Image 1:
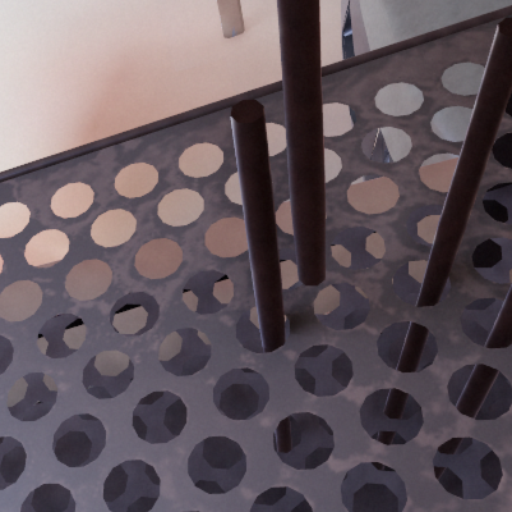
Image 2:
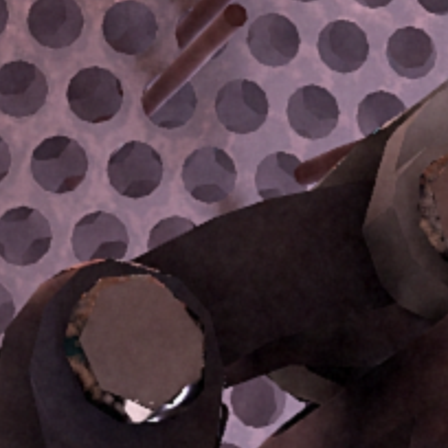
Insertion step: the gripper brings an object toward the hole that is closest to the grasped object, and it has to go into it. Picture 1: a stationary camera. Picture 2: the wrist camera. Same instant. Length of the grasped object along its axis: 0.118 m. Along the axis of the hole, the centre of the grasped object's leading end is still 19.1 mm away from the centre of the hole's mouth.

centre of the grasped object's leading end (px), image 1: x=311, y=274
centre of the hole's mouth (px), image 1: x=323, y=370
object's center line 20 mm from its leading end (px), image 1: x=307, y=156
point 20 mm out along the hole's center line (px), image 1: x=320, y=290
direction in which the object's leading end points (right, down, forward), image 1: [0.19, 0.47, 0.86]
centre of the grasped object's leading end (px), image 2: x=305, y=174
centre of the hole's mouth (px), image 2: x=281, y=180
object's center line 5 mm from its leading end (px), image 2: x=318, y=169
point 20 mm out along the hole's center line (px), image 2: x=326, y=162
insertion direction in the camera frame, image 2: [-0.29, 0.26, 0.92]
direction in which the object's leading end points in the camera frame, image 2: [-0.31, 0.27, 0.91]
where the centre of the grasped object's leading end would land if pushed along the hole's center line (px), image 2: x=264, y=190
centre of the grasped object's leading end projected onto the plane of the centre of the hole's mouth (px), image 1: x=315, y=352
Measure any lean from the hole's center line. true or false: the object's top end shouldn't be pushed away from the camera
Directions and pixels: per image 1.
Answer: false
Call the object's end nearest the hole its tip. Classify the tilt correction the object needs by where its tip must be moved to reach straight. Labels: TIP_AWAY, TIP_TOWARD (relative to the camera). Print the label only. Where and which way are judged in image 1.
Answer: TIP_TOWARD
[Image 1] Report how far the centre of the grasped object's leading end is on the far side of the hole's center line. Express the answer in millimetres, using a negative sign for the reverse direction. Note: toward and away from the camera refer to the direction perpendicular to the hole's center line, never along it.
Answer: 2.9
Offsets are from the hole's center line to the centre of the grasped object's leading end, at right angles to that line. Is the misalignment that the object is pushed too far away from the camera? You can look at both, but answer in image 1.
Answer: Yes
